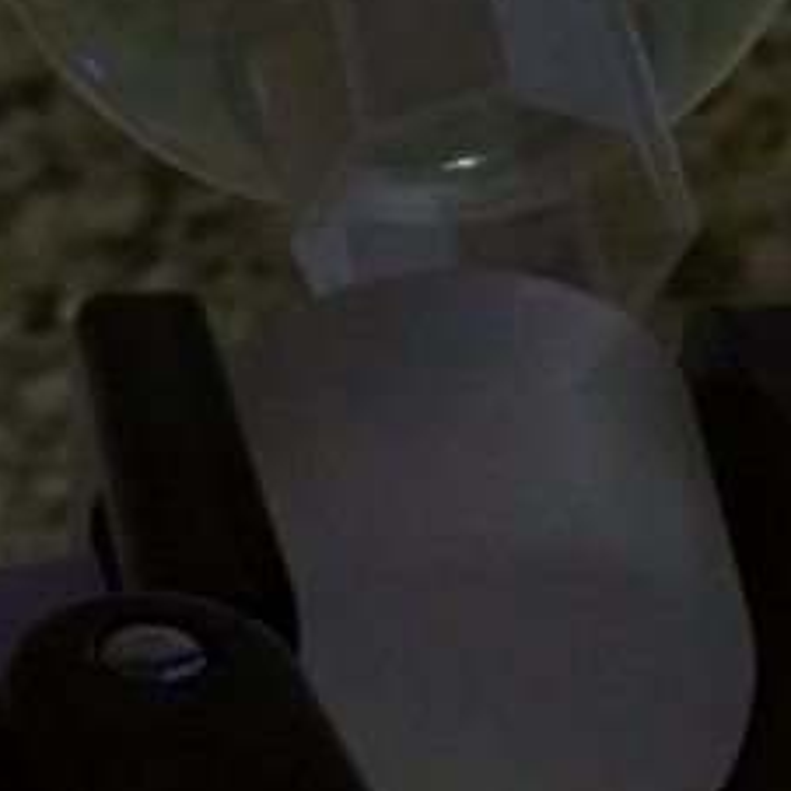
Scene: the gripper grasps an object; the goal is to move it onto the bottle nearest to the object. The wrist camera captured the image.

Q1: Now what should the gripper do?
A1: Shift the object 6.0 mm right and 1.3 mm toward the camera. Then guide it straight on.
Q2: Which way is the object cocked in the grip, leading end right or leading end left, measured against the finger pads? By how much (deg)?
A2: Right, 1 degree
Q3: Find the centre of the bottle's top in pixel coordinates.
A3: [494, 237]
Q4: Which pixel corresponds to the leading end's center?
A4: [430, 463]
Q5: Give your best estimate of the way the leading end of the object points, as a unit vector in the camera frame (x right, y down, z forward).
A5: [0.04, -0.62, 0.78]
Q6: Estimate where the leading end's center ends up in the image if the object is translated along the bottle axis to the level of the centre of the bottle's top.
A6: [392, 276]
